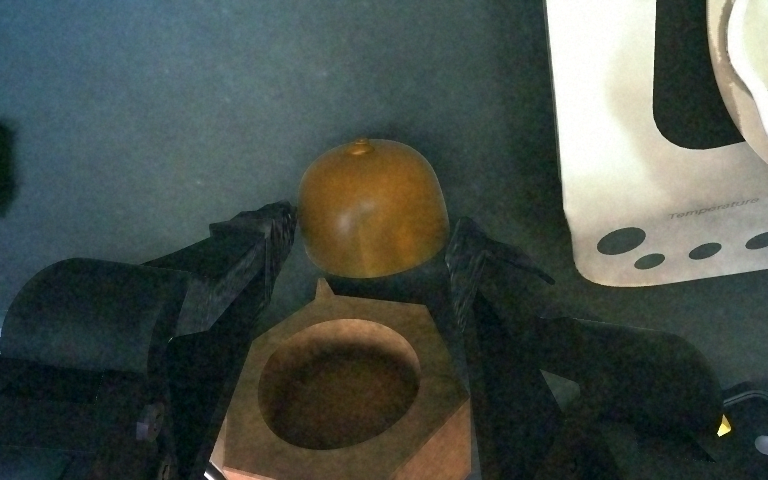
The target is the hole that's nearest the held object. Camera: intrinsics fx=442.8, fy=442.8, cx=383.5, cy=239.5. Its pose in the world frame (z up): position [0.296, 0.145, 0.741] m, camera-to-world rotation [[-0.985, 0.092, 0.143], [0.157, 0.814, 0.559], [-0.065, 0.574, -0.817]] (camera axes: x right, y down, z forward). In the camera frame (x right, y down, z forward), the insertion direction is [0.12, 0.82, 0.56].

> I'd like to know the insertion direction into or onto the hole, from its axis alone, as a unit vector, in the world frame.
[0.04, 1.00, 0.00]
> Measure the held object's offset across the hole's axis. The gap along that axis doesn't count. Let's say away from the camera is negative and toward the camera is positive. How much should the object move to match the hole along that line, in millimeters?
+23.1 mm
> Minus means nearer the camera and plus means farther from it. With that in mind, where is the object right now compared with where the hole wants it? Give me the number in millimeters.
+23.1 mm
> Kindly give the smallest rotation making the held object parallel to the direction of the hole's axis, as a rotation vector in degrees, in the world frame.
[1, 0, 0]
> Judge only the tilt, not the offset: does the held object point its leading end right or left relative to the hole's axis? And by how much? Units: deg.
Right, 1 deg
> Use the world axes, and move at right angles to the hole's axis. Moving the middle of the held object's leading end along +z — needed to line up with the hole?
Yes
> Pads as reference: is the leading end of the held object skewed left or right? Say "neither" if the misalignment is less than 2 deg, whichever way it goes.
Right
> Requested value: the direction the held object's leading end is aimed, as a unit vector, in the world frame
[0.04, 1.00, -0.02]
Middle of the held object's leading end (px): x=376, y=234
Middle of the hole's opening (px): x=339, y=373
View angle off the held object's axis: 55 deg
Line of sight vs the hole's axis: 40 deg
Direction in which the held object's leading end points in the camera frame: [0.12, 0.81, 0.58]
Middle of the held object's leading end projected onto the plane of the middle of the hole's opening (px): x=388, y=309
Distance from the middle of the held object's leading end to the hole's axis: 30.6 mm
